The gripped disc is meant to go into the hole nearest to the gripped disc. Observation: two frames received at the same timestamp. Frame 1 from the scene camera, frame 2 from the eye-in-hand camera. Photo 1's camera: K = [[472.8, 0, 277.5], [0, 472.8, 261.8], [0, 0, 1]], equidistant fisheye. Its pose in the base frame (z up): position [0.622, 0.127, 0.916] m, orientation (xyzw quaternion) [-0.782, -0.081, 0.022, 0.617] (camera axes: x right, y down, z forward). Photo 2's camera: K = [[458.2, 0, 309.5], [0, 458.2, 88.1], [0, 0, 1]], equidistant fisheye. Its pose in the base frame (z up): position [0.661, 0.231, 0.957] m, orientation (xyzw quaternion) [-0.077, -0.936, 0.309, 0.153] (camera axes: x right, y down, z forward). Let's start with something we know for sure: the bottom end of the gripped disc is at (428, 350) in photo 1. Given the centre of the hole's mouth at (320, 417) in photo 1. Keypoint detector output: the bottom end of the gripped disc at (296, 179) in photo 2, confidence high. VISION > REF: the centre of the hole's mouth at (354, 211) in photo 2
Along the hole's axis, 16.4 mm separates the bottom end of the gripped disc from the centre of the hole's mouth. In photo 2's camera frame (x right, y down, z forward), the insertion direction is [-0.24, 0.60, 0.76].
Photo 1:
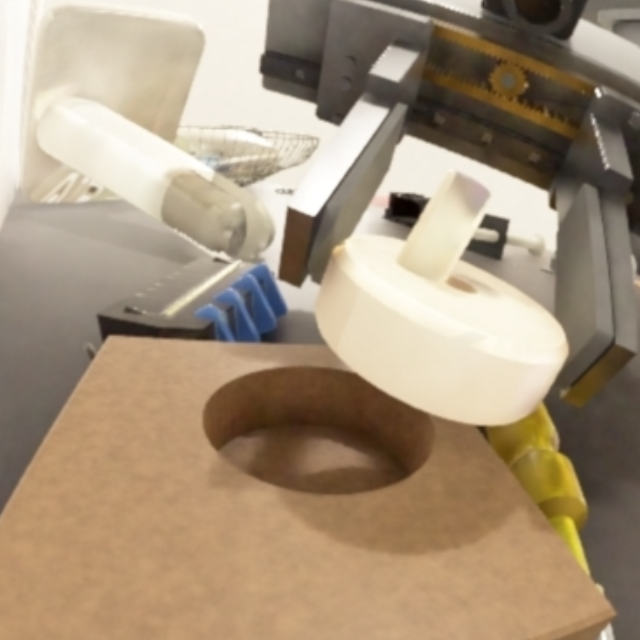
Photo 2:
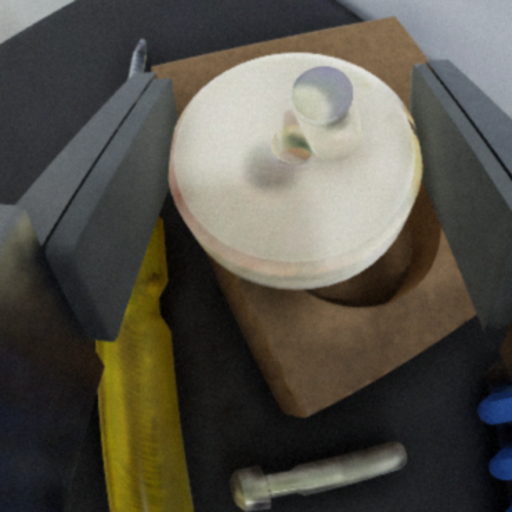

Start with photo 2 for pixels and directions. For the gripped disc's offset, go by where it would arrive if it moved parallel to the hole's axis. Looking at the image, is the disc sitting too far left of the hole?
Yes

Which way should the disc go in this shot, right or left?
It should go right.

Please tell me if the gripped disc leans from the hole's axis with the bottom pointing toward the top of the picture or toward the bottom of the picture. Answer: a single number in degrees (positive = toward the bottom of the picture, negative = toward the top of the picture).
0.0

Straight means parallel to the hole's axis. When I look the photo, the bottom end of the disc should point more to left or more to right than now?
left

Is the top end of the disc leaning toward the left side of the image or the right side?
Left side

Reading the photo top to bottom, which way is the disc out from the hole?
Toward the bottom
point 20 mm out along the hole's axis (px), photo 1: (332, 315)
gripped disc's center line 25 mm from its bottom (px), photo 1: (489, 208)
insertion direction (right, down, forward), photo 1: [-0.07, 0.97, 0.24]
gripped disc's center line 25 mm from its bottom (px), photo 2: (290, 93)
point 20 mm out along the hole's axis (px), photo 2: (389, 170)
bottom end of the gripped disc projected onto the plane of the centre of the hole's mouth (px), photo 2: (279, 213)
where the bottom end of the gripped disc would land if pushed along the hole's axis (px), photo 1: (411, 432)

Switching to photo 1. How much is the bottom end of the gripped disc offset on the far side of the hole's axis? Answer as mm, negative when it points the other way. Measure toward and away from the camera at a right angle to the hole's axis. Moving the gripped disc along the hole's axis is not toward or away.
0
